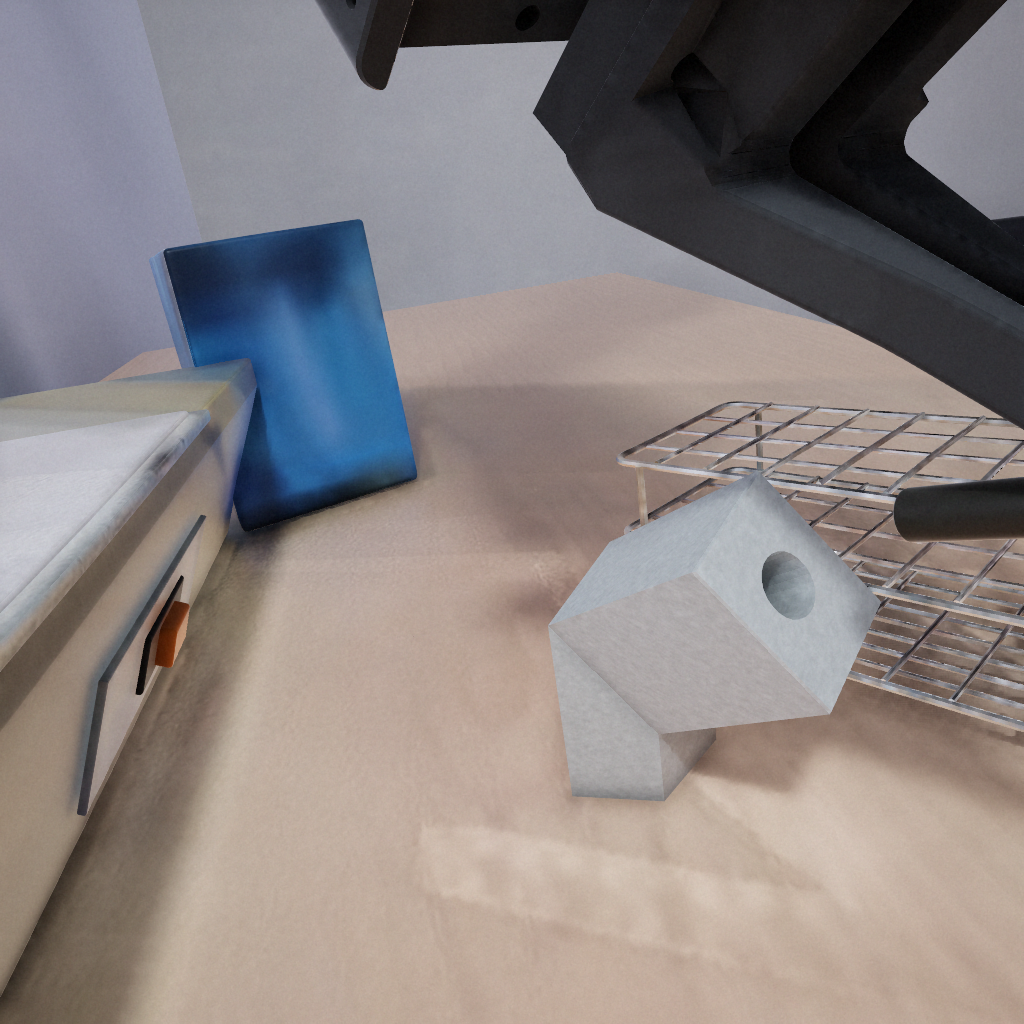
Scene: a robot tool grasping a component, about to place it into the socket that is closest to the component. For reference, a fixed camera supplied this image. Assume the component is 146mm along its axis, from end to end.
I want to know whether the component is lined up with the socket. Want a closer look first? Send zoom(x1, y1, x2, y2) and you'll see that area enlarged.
zoom(644, 380, 1024, 760)
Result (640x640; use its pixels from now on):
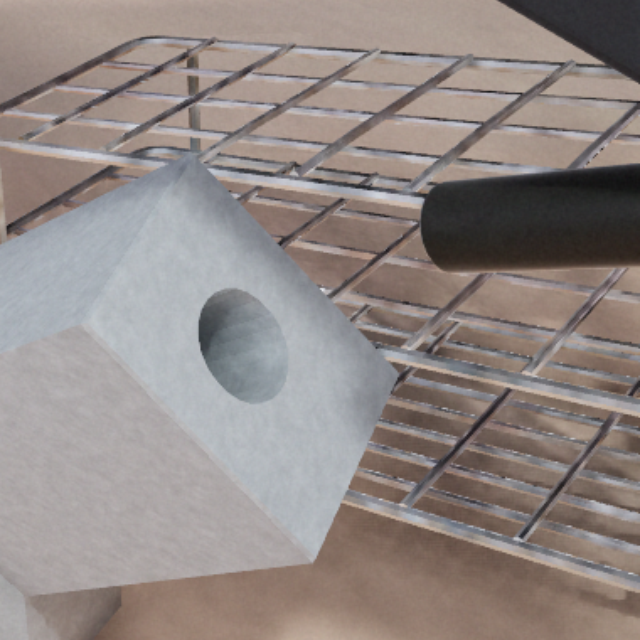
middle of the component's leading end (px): [442, 228]
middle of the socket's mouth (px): [244, 345]
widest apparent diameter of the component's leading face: 93 px
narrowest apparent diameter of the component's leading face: 54 px
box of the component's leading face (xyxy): [414, 182, 469, 274]
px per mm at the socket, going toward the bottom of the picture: 10.2
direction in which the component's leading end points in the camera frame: [-0.54, 0.08, 0.84]
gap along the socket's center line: 27.1 mm
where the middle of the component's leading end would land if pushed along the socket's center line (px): [210, 307]

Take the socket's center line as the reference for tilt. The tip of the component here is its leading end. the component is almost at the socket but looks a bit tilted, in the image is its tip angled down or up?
its tip is angled up.

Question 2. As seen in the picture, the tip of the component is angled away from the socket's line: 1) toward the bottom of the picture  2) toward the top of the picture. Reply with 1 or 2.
2

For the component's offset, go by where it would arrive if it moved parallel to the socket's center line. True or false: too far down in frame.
False

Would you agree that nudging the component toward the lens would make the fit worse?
Yes

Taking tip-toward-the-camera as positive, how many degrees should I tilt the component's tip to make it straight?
-2 degrees
